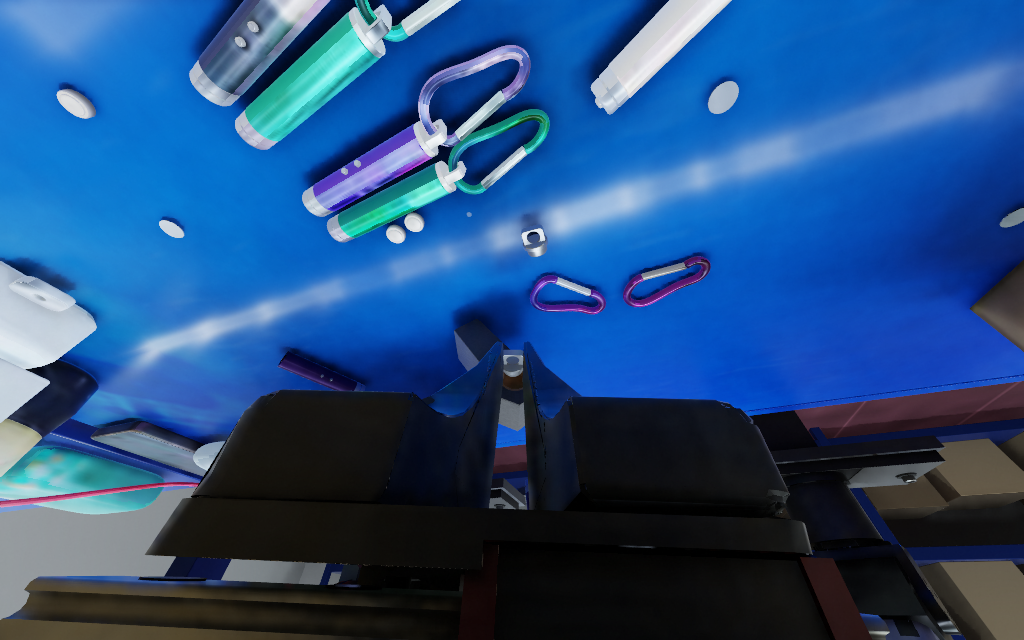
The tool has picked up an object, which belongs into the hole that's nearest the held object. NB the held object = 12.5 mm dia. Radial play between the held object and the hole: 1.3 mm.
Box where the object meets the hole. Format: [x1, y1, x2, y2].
[460, 330, 560, 430]
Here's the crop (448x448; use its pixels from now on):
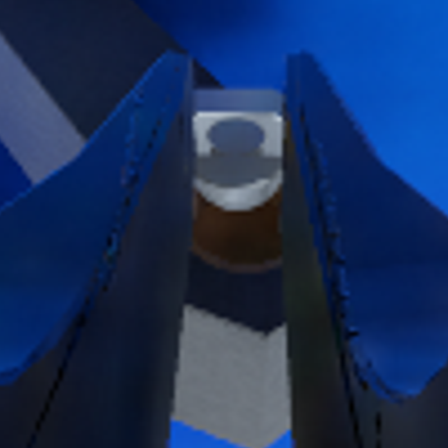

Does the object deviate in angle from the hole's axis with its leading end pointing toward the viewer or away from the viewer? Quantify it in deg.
1° toward

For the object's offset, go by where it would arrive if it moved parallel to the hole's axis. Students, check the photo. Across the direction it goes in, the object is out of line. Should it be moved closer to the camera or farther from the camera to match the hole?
Farther

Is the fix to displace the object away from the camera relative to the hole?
Yes

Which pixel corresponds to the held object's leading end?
(237, 175)

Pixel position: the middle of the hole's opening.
(246, 210)

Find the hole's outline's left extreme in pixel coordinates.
(184, 207)

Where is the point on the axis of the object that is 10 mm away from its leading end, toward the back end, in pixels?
(236, 120)

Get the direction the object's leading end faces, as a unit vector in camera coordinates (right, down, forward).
[0.01, 0.71, 0.71]

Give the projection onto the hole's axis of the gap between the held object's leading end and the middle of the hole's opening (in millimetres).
13.4

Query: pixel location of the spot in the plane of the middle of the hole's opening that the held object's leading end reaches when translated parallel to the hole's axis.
(234, 240)
